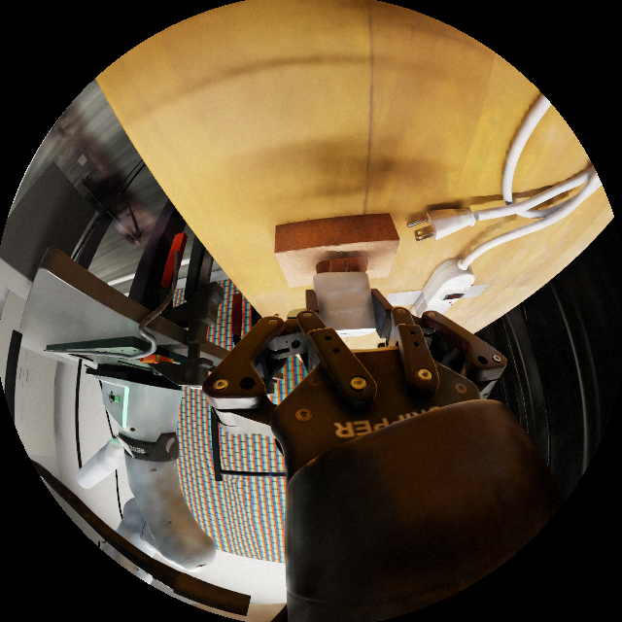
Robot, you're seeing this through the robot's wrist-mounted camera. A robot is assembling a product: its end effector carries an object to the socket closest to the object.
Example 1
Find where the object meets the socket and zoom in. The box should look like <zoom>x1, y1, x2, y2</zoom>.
<zoom>250, 220, 400, 370</zoom>
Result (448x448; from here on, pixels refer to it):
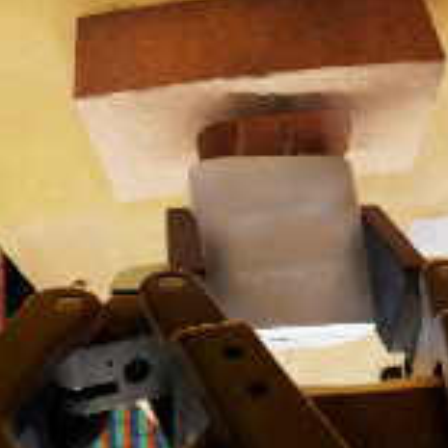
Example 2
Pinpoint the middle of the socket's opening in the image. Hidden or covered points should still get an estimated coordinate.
x=274, y=145
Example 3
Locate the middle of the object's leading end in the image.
x=261, y=124
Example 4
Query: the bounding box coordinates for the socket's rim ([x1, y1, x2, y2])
[196, 110, 351, 176]
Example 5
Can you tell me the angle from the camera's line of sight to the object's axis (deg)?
61
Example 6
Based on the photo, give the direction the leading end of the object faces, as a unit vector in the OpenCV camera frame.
[-0.06, -0.96, 0.28]
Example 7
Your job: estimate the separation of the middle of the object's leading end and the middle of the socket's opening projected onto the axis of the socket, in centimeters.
0.02
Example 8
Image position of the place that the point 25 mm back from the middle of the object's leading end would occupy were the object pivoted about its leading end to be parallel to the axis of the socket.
x=273, y=206
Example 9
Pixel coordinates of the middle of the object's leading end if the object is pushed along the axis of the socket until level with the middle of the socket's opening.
x=261, y=123
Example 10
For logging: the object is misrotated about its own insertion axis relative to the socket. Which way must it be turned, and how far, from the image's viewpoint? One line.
counterclockwise 9 degrees
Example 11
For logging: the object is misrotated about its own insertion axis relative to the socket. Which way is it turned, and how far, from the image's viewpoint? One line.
clockwise 9 degrees
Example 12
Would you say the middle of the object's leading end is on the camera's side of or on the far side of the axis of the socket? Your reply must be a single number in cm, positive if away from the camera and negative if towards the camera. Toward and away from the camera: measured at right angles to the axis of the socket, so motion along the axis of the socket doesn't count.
-1.12
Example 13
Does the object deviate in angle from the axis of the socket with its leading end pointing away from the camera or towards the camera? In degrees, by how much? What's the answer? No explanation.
7° towards
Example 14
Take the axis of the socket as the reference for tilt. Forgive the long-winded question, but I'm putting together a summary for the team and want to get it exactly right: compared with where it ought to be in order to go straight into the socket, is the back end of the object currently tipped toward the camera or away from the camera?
Away
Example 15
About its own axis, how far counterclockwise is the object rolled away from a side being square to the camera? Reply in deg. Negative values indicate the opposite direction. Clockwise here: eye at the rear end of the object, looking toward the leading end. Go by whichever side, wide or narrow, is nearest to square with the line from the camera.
-12
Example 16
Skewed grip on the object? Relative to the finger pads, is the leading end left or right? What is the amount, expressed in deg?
1° left
